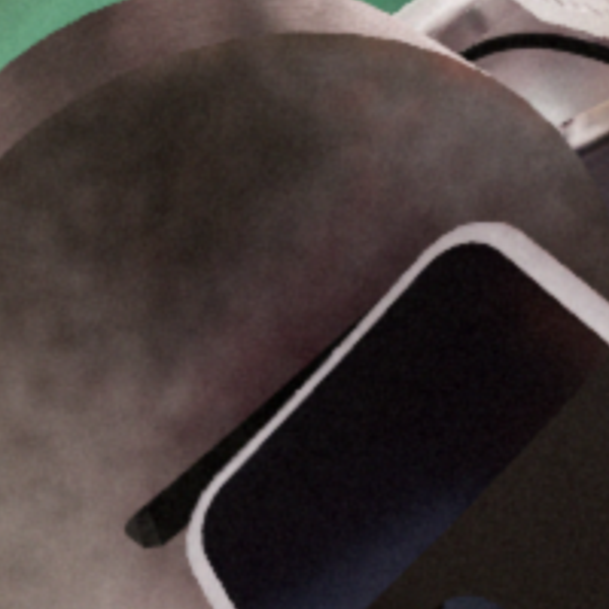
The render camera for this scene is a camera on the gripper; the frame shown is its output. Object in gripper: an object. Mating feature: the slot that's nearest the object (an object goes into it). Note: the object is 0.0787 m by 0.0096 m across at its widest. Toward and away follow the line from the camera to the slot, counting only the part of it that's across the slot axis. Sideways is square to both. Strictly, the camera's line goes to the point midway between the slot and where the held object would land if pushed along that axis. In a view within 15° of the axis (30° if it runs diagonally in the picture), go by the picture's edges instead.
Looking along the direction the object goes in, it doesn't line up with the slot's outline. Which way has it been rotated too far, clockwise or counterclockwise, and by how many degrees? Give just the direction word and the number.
counterclockwise 6

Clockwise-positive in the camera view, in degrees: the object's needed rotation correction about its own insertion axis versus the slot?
6°

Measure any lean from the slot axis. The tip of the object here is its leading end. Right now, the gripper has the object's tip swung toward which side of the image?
Left

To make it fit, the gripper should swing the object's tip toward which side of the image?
Right

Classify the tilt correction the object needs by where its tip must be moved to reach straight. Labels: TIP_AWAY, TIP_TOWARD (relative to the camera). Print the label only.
TIP_AWAY

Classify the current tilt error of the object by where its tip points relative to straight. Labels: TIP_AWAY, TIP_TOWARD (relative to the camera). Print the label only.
TIP_TOWARD

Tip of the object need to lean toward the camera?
No

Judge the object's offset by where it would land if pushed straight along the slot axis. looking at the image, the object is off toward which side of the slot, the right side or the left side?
the right side

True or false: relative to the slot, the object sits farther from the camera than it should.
False

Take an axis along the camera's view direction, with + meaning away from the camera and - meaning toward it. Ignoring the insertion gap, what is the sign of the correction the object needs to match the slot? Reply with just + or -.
+

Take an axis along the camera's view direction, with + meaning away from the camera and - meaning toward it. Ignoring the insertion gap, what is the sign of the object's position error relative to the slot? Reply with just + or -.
-
